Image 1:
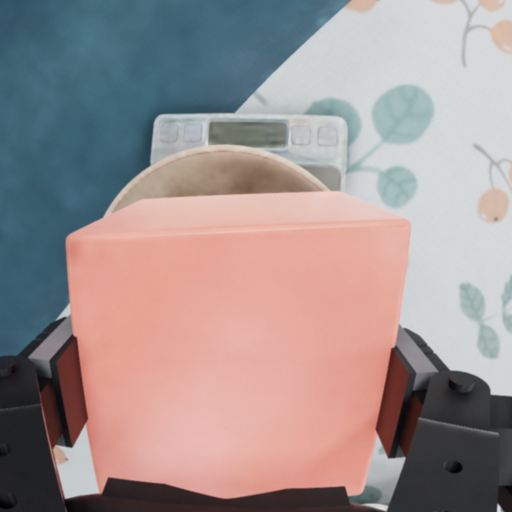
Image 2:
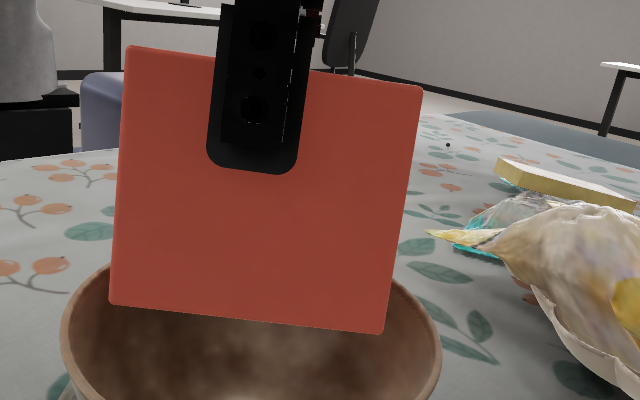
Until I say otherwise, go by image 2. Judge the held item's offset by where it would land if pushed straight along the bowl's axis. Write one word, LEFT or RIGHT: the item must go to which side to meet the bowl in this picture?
RIGHT

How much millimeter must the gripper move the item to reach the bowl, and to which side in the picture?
4 mm to the right

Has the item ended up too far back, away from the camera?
Yes

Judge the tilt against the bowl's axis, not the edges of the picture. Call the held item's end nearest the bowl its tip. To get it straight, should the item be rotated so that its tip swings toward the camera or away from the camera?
Away from the camera

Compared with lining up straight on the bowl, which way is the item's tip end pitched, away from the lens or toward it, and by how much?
Toward the lens, 10°
